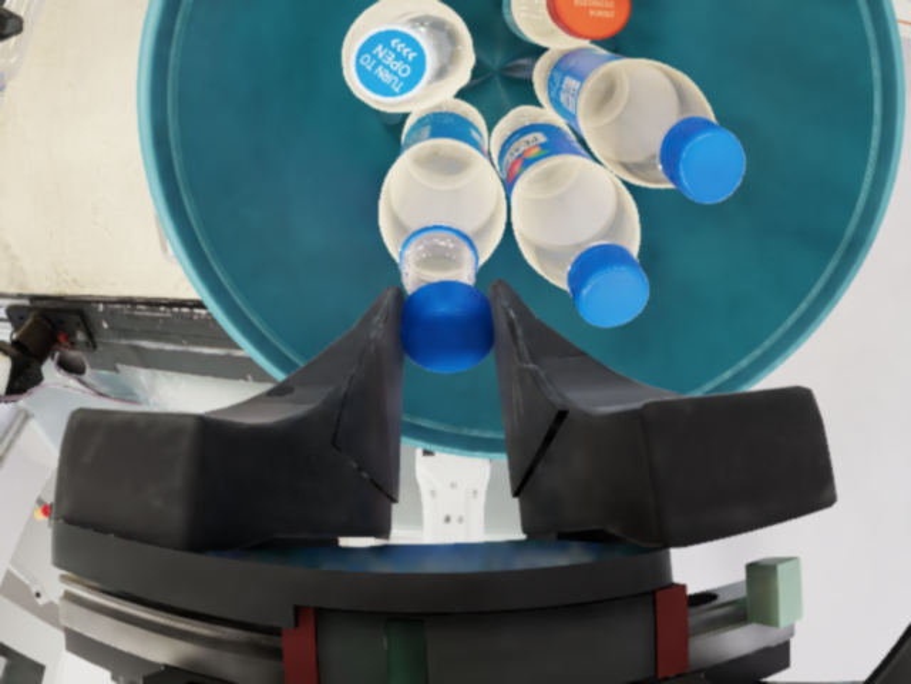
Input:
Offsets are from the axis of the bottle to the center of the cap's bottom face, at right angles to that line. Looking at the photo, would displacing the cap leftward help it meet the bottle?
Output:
Yes
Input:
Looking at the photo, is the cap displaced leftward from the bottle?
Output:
No
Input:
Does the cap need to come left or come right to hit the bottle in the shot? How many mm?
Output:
Left, 3.5 mm
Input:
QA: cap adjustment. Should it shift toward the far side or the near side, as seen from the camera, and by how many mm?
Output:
Near side, 2.4 mm
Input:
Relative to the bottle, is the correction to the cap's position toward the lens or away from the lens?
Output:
Toward the lens
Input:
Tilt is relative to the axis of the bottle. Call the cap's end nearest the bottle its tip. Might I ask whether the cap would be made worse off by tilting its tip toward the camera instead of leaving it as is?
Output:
Yes
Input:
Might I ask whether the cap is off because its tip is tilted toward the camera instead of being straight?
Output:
Yes
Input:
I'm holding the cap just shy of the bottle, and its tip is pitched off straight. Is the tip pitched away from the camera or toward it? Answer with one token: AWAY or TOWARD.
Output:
TOWARD
